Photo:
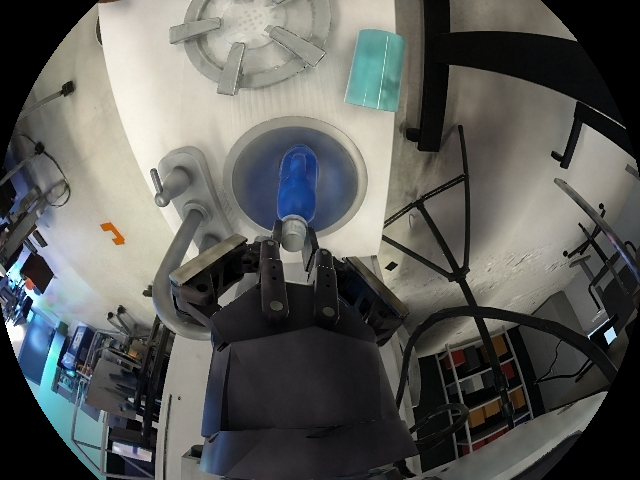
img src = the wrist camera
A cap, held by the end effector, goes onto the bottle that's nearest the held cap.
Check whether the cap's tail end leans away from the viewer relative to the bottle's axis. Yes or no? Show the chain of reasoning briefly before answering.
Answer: Leading end at (293, 226)
20 mm back along its center line: (292, 240)
If it were straight, that would be at (292, 242)
The difference has a component of 2.3 px toward the viewer
At about 0.88 px/mm, that's 2.3 / 0.88 = 2.6 mm
Its tail end leans asin(2.6 / 20) = 7° that way, so its leading end points away from the viewer
=> no
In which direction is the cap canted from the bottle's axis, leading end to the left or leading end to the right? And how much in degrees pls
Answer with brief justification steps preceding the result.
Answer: Leading end at (293, 226)
20 mm back along its center line: (292, 240)
If it were straight, that would be at (292, 242)
The difference has a component of 0.6 px to the right
At about 1.23 px/mm, that's 0.6 / 1.23 = 0.5 mm
Its tail end leans asin(0.5 / 20) = 1° that way, so its leading end points to the left
=> left, 1°
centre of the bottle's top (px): (296, 215)
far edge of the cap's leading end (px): (292, 238)
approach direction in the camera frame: [-0.05, -0.69, 0.72]
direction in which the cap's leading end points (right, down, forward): [-0.09, -0.59, 0.80]
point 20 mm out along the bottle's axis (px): (295, 228)
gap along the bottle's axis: 17.2 mm
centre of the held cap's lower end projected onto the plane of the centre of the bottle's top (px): (293, 214)
